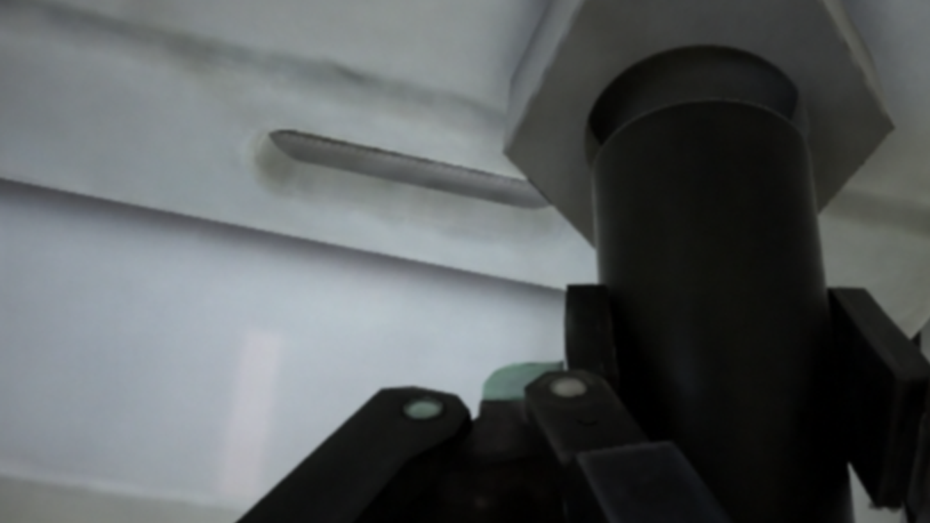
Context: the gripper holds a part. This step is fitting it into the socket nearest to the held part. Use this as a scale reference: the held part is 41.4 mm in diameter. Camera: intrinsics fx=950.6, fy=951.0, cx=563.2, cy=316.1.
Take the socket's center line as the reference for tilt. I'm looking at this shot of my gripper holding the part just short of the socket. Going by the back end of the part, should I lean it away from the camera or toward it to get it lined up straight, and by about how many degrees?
Toward the camera, 14°

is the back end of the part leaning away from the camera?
yes

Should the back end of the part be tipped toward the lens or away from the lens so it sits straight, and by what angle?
Toward the lens, 14°
